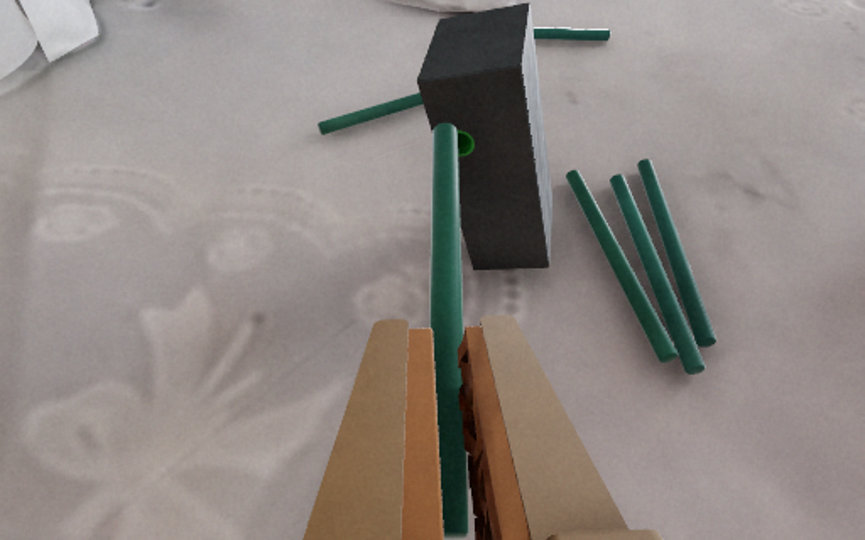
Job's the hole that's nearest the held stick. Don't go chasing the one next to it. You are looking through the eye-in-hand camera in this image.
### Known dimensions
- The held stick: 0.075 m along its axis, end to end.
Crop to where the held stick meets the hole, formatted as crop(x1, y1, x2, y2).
crop(340, 0, 630, 290)
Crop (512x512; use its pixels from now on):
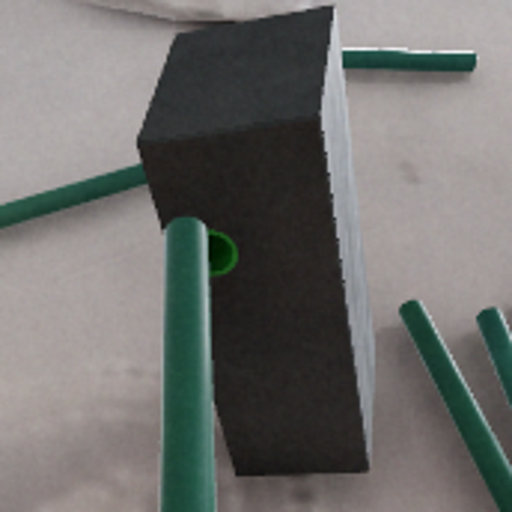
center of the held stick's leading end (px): [185, 232]
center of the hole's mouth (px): [211, 253]
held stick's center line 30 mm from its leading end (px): [187, 427]
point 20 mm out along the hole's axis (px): [187, 353]
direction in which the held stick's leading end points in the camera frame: [0.01, -0.79, 0.62]
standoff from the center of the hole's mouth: 13 mm
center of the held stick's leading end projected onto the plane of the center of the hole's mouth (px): [202, 169]
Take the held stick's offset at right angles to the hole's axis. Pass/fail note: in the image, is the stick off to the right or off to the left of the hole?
Off to the left
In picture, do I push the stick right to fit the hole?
Yes
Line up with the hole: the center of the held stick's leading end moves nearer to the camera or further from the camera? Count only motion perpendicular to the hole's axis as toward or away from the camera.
further
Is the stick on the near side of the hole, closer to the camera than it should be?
Yes
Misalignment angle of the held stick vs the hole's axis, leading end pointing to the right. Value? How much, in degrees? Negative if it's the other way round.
-10
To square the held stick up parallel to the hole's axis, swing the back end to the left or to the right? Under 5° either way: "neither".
left
